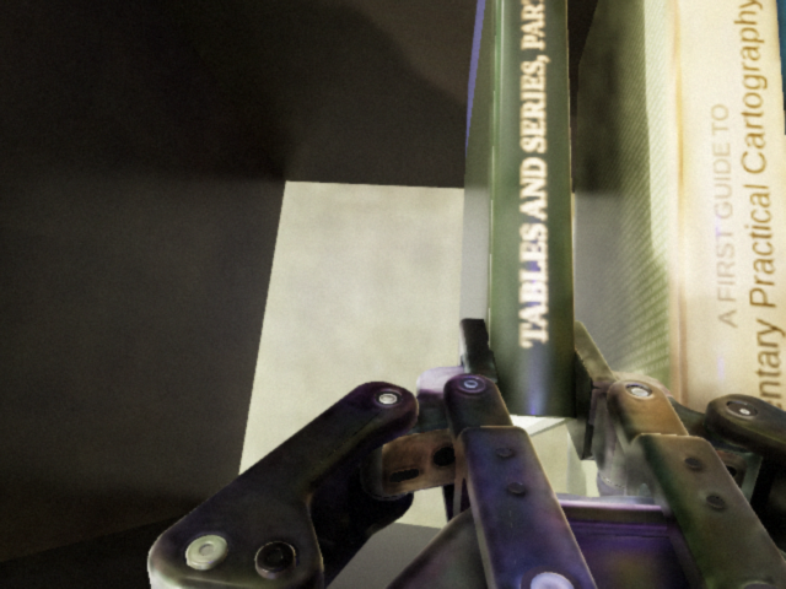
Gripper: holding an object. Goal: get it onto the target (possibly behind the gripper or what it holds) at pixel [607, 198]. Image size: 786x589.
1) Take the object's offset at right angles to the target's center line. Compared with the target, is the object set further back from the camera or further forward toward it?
Further back

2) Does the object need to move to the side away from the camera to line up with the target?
No

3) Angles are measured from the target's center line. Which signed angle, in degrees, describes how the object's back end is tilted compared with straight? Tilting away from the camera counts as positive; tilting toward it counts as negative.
-4°

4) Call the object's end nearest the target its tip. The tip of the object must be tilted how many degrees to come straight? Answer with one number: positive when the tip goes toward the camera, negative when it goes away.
+4°

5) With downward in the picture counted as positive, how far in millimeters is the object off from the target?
-9 mm
